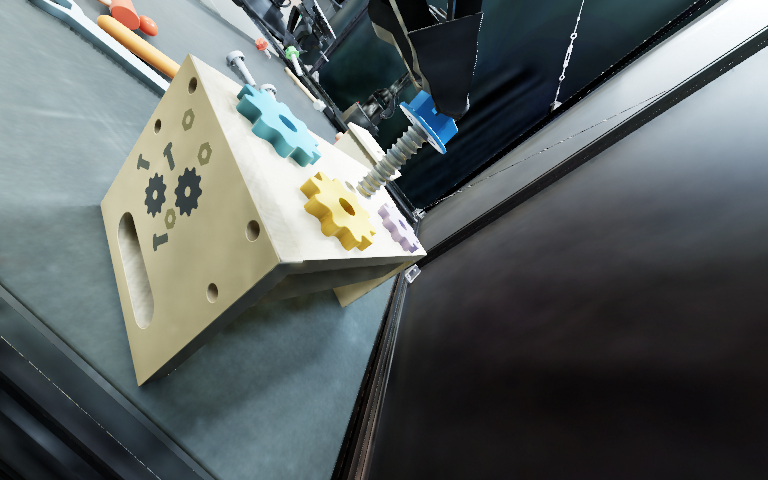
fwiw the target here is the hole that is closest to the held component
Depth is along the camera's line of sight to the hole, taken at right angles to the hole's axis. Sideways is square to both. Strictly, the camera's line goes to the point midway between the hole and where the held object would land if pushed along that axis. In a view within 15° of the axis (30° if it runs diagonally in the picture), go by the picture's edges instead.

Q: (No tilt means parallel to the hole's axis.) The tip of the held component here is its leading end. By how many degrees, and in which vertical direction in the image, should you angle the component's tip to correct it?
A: 5° up
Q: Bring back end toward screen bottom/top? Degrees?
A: Toward screen bottom, 5°
